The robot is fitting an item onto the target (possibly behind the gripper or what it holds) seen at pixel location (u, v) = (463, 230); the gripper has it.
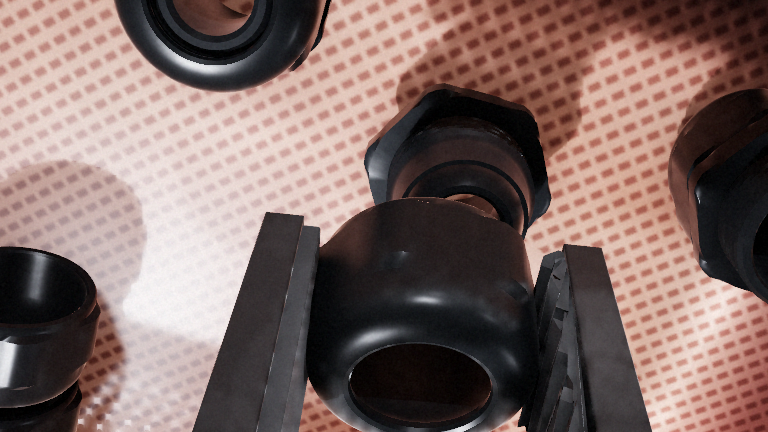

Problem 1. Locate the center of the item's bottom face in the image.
[424, 274]
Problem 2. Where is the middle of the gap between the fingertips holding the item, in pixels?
[424, 295]
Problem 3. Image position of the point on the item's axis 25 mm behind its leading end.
[420, 385]
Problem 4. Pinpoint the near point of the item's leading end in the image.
[416, 194]
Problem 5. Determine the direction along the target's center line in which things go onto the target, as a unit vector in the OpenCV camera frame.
[0.04, -0.42, 0.90]
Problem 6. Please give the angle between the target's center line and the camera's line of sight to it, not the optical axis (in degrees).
26°
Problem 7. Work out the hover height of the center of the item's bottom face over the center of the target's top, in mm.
18.4 mm
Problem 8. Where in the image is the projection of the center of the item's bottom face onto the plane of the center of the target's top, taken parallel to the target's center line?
[424, 230]
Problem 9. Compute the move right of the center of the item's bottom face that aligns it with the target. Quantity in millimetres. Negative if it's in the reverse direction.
7.9
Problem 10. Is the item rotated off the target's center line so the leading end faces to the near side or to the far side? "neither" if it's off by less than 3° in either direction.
Near side
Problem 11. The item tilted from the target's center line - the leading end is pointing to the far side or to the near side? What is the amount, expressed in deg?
Near side, 16°
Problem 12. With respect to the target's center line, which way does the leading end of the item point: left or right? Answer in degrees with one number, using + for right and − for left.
3
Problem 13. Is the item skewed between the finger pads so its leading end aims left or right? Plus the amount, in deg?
0°
